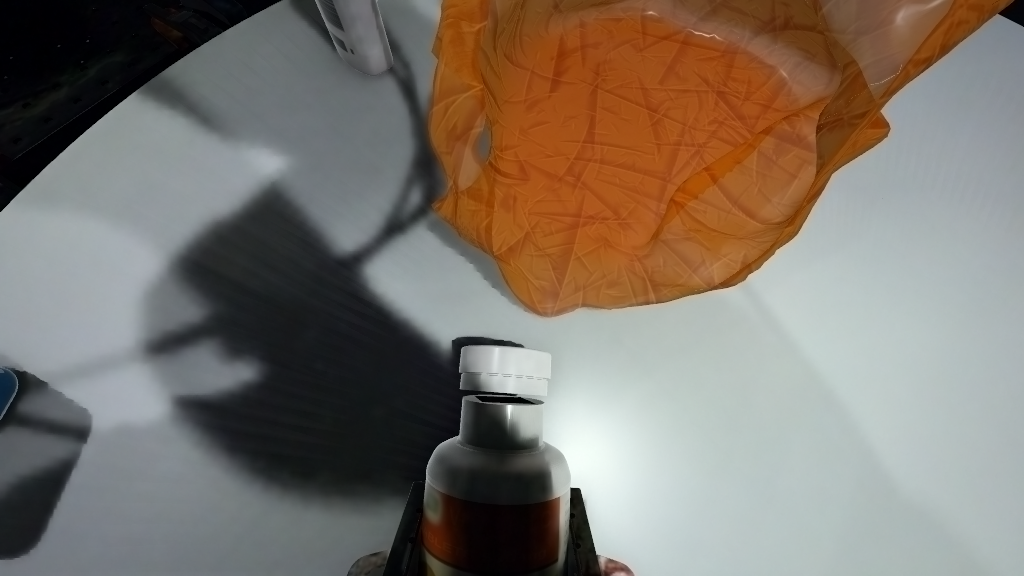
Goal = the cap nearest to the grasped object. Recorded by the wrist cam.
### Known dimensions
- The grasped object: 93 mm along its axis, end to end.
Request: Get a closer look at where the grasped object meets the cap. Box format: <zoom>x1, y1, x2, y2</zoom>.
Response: <zoom>400, 316, 660, 576</zoom>
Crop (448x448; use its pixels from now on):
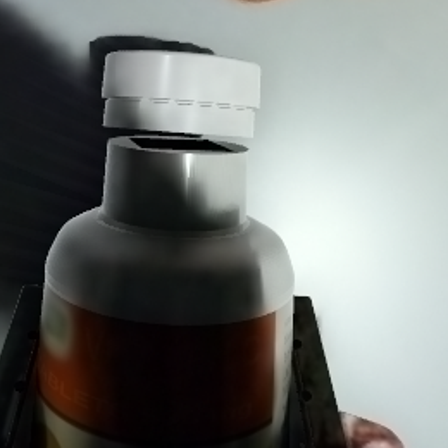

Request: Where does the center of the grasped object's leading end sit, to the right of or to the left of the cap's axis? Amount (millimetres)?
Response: 0 mm

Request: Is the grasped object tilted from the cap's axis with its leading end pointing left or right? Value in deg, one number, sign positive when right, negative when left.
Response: -1

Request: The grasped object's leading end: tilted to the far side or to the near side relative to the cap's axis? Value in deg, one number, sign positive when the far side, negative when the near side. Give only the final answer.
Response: -5

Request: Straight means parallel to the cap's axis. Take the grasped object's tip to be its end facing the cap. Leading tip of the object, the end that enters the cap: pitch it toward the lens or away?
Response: Away
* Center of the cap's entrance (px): x=178, y=131
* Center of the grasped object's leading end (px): x=178, y=144
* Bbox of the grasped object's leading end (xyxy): [108, 135, 248, 154]
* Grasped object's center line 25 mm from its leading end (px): x=171, y=259
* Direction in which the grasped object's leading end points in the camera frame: [0.06, -0.98, 0.20]
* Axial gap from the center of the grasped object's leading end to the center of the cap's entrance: 3 mm
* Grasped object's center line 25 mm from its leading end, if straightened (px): x=169, y=262
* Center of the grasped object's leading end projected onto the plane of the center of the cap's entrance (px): x=179, y=131
